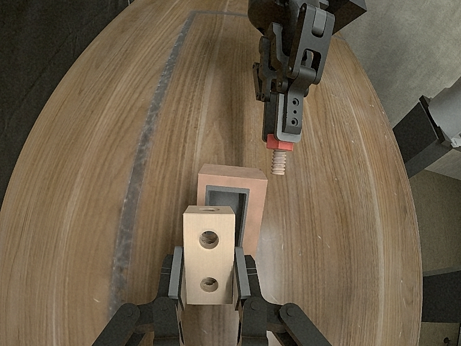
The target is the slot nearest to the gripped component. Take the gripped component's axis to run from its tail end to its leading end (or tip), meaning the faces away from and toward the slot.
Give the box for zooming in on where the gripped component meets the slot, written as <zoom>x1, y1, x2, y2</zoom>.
<zoom>130, 150, 300, 320</zoom>
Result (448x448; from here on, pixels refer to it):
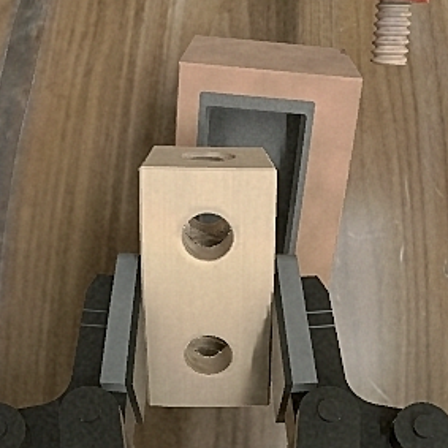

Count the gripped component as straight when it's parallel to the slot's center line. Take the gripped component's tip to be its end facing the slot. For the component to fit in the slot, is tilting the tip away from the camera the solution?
No

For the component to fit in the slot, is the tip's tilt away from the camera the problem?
Yes

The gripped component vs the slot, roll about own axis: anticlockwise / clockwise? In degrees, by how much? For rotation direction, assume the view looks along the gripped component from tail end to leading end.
Anticlockwise, 3°

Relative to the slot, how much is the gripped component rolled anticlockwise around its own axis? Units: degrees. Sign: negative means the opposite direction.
3

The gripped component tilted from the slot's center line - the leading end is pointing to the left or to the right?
Left

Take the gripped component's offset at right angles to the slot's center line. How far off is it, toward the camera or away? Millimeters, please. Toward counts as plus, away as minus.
-3 mm

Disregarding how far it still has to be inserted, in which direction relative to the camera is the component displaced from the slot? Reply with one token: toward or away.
away
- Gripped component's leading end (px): (207, 255)
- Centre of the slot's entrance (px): (247, 201)
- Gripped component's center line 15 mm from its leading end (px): (207, 275)
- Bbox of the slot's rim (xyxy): [196, 105, 307, 281]
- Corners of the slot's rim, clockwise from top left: (205, 105), (307, 114), (284, 281), (196, 274)
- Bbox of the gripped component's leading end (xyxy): [152, 145, 264, 350]
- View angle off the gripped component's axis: 20°
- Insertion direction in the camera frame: [0.00, -0.24, 0.97]
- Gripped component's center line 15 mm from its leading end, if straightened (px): (202, 287)
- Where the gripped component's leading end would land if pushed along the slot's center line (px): (216, 204)
